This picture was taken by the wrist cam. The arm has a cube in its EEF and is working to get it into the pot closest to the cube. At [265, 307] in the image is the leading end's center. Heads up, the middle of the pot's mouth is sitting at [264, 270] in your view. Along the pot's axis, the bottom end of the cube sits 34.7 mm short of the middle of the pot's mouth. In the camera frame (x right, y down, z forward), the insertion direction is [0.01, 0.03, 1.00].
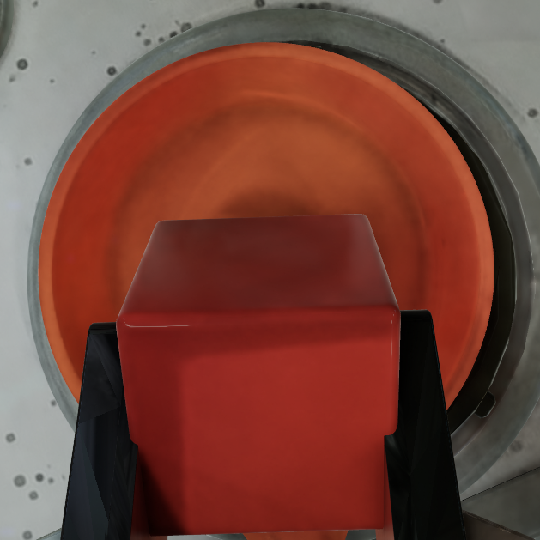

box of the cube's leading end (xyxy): [154, 210, 368, 395]
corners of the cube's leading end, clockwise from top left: [154, 217], [368, 210], [366, 389], [172, 395]
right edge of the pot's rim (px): [480, 270]
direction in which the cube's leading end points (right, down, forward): [-0.01, -0.35, 0.94]
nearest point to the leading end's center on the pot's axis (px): [259, 283]
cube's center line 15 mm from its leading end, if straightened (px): [262, 320]
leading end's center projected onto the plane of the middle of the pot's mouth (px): [269, 288]

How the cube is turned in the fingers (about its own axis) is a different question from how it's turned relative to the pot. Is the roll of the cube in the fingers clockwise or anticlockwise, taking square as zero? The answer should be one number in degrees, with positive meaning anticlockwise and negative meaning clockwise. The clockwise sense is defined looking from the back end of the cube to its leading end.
-0.7

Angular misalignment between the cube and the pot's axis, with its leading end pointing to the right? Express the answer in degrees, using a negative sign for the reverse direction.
-0.7

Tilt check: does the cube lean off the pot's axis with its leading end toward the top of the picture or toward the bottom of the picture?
up

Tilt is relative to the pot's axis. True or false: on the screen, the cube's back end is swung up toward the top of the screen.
False

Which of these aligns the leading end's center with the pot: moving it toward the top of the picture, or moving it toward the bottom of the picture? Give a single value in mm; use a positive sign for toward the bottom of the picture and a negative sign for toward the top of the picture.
-3

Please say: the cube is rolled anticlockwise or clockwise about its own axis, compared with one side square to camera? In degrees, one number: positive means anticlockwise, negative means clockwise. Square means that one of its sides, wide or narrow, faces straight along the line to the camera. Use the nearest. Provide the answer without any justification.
3.2
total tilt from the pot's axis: 22.0°
